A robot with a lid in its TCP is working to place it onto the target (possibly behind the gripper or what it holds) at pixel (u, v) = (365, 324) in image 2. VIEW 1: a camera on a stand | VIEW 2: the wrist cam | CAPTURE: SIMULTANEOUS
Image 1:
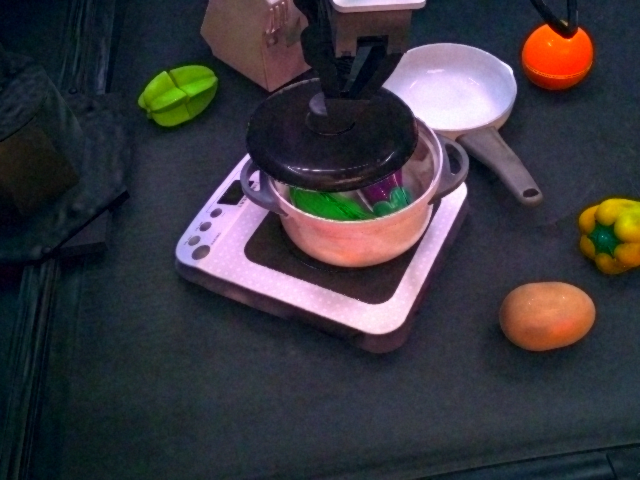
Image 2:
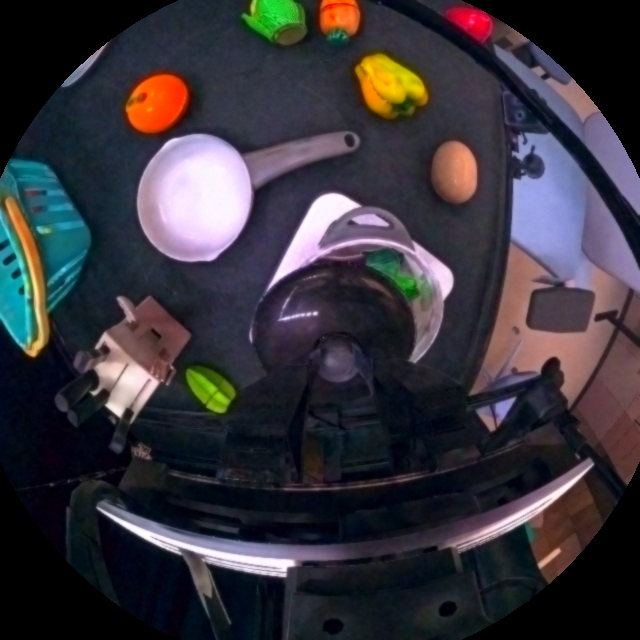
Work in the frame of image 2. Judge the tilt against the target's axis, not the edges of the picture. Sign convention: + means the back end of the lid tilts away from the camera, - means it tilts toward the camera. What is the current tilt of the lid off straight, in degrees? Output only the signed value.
-2
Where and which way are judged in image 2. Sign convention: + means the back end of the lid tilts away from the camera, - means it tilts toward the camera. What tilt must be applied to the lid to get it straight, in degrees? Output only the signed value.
+2
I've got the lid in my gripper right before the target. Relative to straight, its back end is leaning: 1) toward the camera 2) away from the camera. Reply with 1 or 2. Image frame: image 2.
1
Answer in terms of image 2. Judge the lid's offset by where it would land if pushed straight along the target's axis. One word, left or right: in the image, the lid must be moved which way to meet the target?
right
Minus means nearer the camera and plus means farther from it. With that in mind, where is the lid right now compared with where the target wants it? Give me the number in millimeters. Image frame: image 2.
+7.3 mm
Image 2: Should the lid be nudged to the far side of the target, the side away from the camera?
No
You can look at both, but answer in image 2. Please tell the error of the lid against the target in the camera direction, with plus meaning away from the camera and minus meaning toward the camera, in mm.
+7.3 mm
